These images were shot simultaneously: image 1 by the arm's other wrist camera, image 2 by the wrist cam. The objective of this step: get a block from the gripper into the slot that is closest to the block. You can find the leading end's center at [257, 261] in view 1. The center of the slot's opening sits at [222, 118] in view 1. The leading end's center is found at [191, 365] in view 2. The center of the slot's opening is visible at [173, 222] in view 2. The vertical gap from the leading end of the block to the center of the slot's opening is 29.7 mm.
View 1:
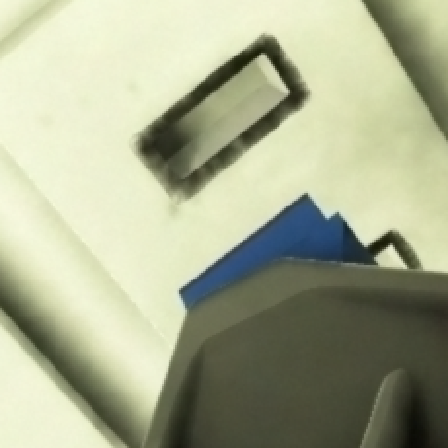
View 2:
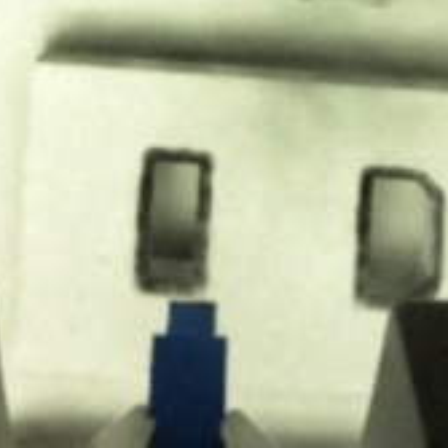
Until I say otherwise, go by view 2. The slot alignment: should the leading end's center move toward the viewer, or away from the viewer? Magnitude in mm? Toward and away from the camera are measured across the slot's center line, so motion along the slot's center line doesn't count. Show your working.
View 2: leading end at [191, 365], slot at [173, 222]
View 1: leading end at [257, 261], slot at [222, 118]
Let g be the gap along the axis, d the offset away from view 2's camera, and s the offset to the right in view 2
s ≈ 4.8 mm
In view 2 it looks 17.9 mm out along the axis: 0.31 g + 0.95 d - 0.04 s = 17.9
In view 1 it looks 13.1 mm out along the axis: 0.38 g - 0.27 d + 0.88 s = 13.1
Solving: g = 29.9 mm, d = 9.3 mm
=> 9.3 mm toward
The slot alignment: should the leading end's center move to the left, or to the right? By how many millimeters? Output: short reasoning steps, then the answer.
Leading end at [191, 365], slot at [173, 222]
Gap along the axis ≈ 29.7 mm
Pushed straight in, it lands at [197, 282]
Its miss has a component of 29.6 px to the right
Scale that way ≈ 6.15 px/mm
Offset = 29.6 / 6.15 = 4.8 mm
=> 4.8 mm left
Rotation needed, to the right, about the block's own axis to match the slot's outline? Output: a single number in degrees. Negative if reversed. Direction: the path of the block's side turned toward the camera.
3
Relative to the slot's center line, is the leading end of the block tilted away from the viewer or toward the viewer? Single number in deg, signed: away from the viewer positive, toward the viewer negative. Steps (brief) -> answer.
Leading end at [191, 365]
10 mm back along its center line: [189, 409]
If it were straight, that would be at [189, 400]
The difference has a component of 9.2 px away from the viewer
At about 7.9 px/mm, that's 9.2 / 7.9 = 1.2 mm
Its tail end leans asin(1.2 / 10) = 7° that way, so its leading end points toward the viewer
=> -7
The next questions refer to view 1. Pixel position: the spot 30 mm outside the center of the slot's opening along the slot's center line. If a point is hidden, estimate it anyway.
[303, 181]
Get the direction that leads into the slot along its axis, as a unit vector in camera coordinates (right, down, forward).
[-0.23, -0.39, 0.89]
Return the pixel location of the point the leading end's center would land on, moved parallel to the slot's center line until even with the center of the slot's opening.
[185, 187]
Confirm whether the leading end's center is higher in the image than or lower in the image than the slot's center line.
Lower
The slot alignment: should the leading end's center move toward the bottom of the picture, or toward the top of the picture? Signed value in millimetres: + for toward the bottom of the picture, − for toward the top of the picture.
-9.3
